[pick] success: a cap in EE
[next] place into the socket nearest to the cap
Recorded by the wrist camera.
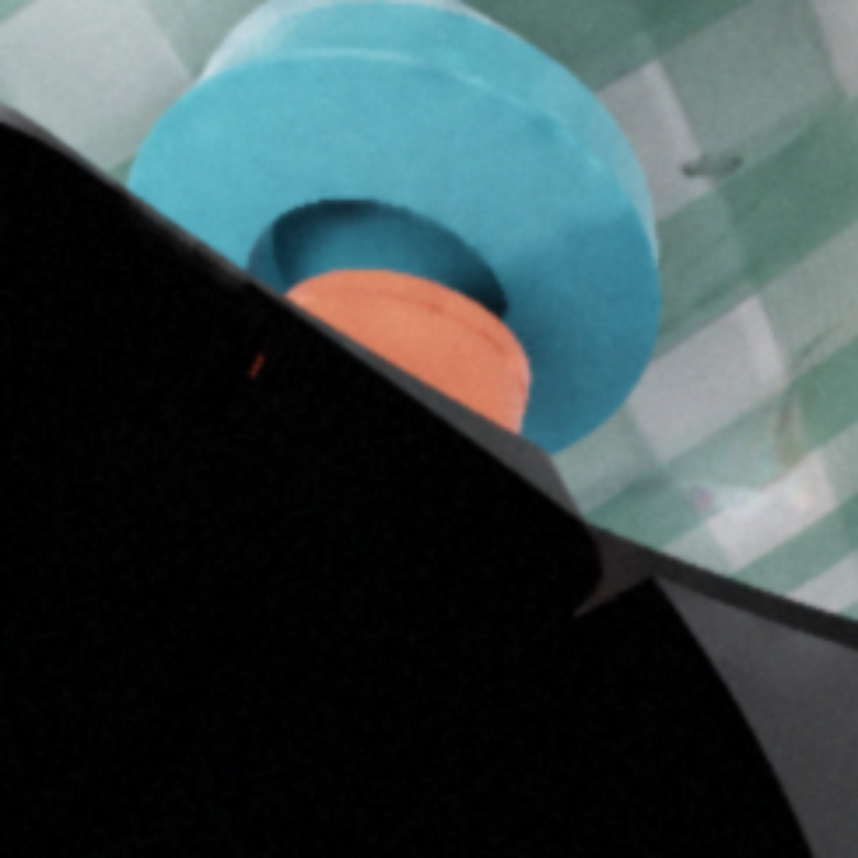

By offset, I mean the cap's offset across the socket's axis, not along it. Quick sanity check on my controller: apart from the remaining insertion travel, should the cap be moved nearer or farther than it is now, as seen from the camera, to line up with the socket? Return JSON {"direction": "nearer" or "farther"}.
{"direction": "nearer"}
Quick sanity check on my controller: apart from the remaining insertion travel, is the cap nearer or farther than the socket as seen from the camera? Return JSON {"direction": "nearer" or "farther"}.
{"direction": "farther"}
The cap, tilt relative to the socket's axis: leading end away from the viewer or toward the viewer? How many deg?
Toward, 6 degrees
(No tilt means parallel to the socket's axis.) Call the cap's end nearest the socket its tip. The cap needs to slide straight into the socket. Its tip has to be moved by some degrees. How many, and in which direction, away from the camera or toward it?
6 degrees, away from the camera.
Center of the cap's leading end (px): (397, 364)
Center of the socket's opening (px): (373, 311)
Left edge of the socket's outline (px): (246, 266)
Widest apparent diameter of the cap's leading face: 265 px
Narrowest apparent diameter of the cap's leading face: 158 px
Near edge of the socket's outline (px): (405, 208)
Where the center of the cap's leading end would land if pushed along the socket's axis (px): (403, 345)
